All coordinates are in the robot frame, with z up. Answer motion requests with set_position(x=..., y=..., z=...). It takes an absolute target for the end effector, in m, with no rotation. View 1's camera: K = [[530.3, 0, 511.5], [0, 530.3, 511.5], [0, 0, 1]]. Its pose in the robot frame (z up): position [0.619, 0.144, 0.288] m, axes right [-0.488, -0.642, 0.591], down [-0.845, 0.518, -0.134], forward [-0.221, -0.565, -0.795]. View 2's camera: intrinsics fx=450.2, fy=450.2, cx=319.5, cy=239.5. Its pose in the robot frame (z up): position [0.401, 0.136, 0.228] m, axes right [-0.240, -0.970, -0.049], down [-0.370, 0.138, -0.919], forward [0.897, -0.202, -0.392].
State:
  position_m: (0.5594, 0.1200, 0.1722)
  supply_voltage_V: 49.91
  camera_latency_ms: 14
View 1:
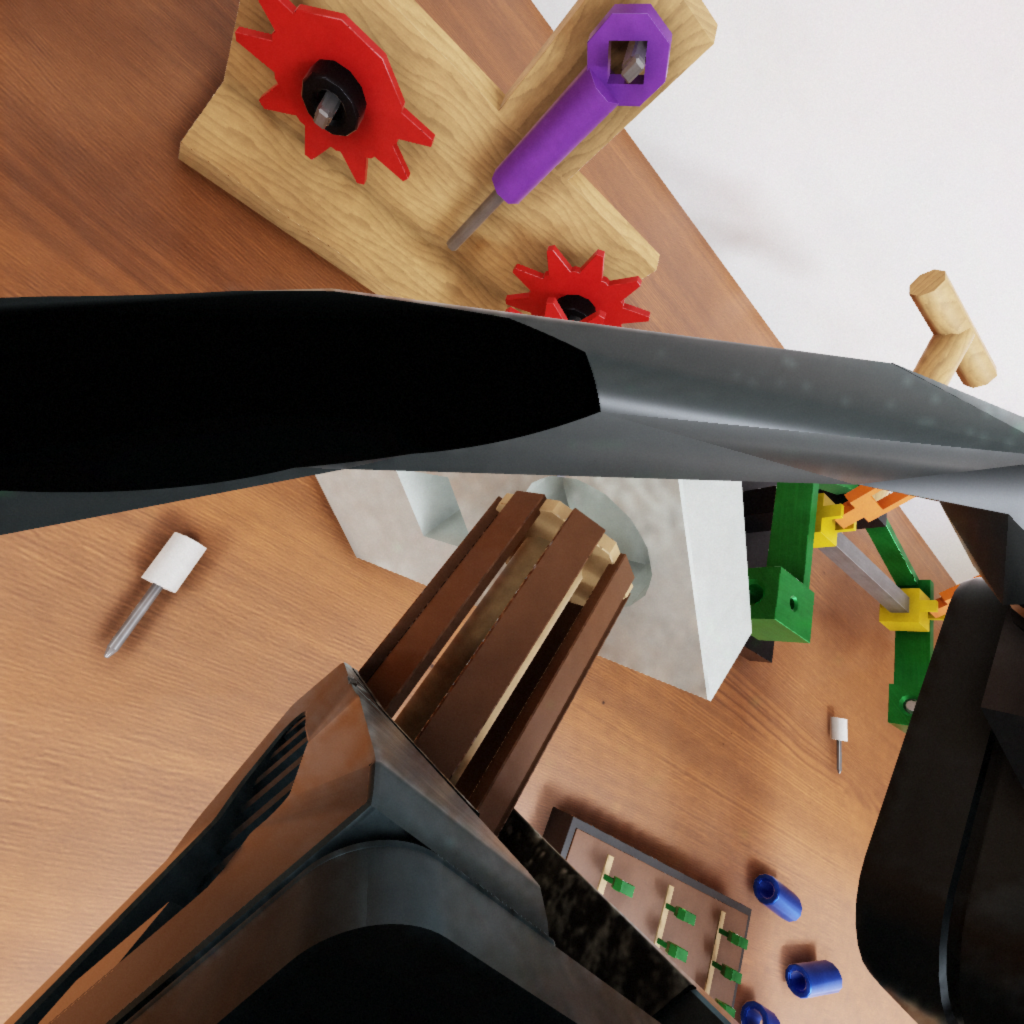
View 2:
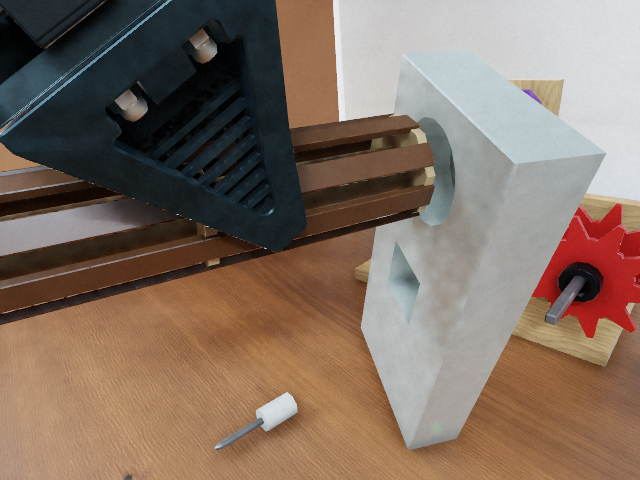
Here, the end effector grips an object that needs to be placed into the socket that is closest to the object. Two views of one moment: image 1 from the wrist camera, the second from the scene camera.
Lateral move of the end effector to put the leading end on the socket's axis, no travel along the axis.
set_position(x=0.5549, y=0.1200, z=0.1697)

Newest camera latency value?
14 ms
